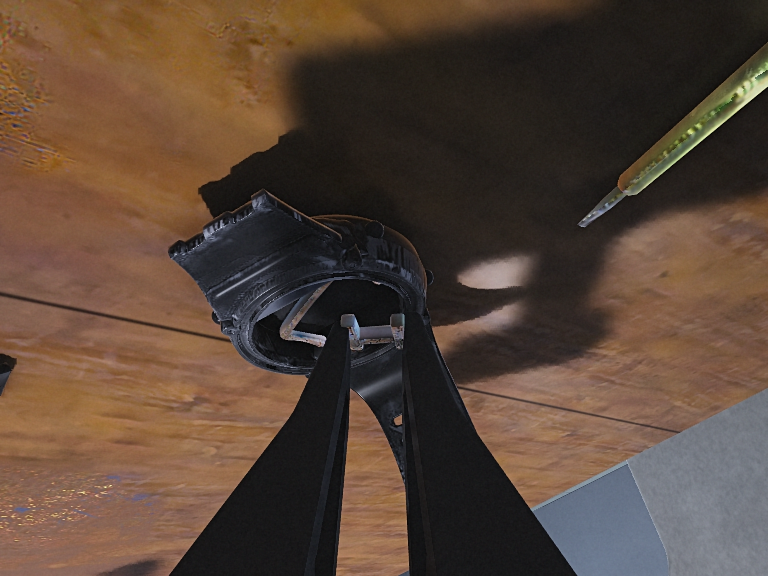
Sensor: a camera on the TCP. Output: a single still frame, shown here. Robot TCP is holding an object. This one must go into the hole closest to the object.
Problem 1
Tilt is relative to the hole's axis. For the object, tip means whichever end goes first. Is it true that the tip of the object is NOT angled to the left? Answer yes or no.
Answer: yes
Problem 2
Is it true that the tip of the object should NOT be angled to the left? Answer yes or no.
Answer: no
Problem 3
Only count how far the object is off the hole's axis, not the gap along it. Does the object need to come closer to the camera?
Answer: No.
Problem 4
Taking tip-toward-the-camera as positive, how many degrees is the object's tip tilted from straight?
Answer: 4 degrees
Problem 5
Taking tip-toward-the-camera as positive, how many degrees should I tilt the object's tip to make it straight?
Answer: -4 degrees
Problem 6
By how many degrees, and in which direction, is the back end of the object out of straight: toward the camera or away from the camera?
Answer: 4°, away from the camera
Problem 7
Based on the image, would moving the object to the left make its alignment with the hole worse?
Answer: No
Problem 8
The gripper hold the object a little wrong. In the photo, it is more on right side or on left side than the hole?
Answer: Right side
